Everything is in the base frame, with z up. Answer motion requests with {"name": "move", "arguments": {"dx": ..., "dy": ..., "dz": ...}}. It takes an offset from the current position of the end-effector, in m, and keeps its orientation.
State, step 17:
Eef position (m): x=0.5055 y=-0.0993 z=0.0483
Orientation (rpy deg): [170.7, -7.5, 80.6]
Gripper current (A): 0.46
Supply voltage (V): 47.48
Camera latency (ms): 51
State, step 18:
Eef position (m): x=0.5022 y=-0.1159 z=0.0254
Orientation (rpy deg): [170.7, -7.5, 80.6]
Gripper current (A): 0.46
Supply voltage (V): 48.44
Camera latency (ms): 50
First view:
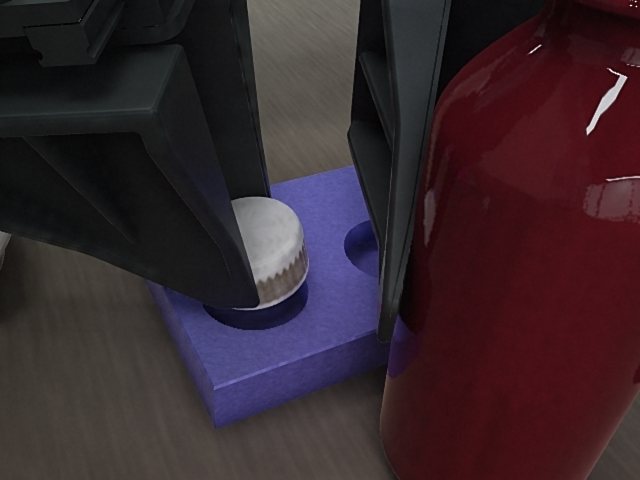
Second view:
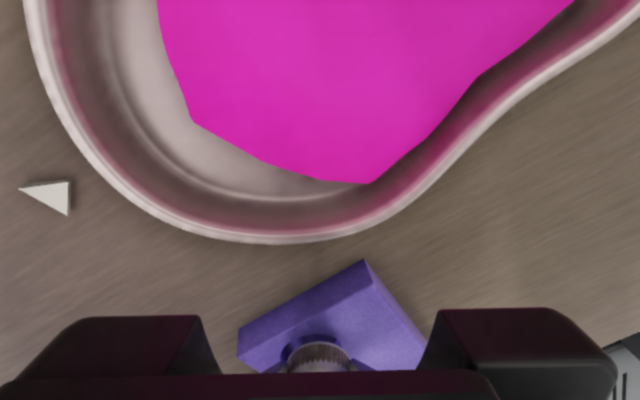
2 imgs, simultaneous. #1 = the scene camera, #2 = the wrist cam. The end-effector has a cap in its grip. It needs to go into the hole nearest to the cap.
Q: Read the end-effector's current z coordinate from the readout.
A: 0.0254 m
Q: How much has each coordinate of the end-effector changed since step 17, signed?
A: x=-0.0033 y=-0.0166 z=-0.0229
